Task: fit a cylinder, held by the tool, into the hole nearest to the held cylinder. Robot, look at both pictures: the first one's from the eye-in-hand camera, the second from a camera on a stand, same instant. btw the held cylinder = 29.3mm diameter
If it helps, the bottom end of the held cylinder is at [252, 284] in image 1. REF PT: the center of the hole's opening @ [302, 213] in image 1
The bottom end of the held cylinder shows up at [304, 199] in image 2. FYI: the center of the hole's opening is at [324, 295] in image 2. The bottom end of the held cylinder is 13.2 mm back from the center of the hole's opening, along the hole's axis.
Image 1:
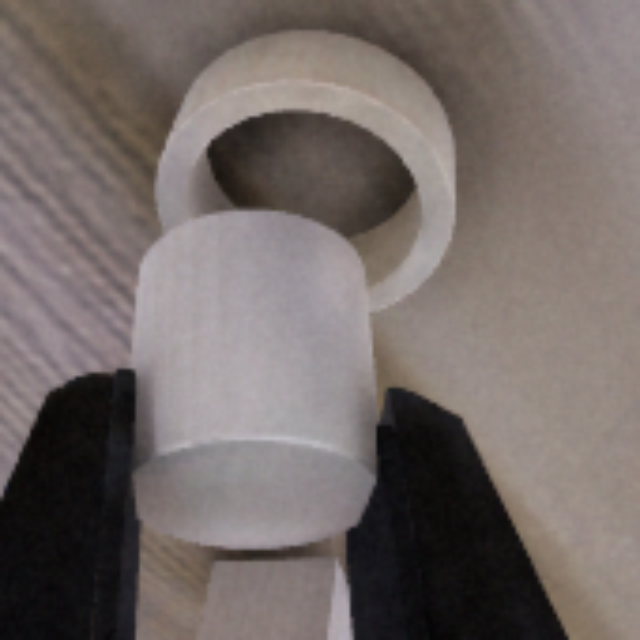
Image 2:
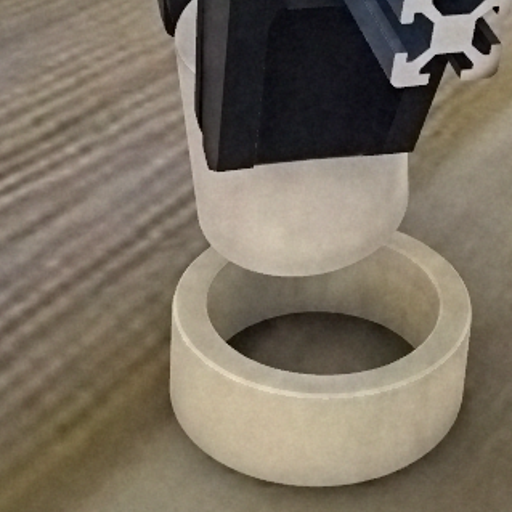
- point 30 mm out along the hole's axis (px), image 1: [272, 371]

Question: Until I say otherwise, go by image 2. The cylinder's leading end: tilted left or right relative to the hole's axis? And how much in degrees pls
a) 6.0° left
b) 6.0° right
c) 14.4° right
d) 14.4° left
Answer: b

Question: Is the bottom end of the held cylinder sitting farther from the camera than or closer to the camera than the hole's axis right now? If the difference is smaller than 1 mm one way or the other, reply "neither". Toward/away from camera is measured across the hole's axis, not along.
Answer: farther

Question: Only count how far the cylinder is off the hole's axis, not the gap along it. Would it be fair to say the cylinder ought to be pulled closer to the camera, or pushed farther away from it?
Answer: pulled
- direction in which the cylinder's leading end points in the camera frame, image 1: [-0.01, -0.70, 0.72]

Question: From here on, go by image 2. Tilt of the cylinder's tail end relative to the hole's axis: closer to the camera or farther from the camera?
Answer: closer

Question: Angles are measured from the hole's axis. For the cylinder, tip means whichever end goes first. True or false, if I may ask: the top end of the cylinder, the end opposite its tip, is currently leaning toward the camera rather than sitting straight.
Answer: True
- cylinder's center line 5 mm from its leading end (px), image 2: [302, 172]
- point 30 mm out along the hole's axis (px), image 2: [338, 106]
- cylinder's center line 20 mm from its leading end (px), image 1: [252, 418]

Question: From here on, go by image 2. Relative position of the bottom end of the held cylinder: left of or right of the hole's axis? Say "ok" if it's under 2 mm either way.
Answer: left
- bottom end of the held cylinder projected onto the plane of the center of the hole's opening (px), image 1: [266, 222]
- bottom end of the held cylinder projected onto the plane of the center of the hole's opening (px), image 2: [298, 279]
